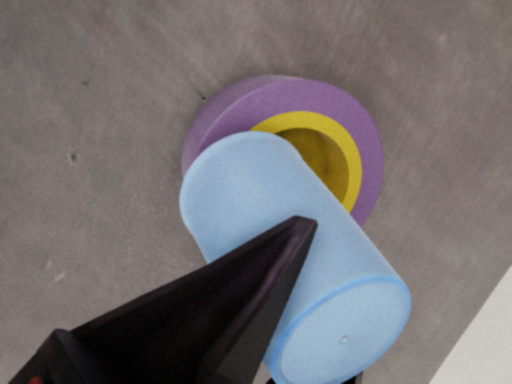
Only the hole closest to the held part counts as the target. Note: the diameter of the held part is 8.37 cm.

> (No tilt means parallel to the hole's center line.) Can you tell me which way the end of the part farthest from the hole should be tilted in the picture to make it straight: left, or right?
Left

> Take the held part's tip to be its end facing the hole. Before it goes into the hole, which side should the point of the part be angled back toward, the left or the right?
It should be angled back toward the right.

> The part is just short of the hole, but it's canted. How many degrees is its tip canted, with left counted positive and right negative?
+4°

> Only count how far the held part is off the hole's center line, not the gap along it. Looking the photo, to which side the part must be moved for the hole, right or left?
Right

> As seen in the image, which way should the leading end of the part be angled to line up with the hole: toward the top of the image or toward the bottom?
bottom

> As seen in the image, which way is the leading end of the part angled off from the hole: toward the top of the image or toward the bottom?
top

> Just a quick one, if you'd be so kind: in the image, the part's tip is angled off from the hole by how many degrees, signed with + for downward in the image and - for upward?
-5°
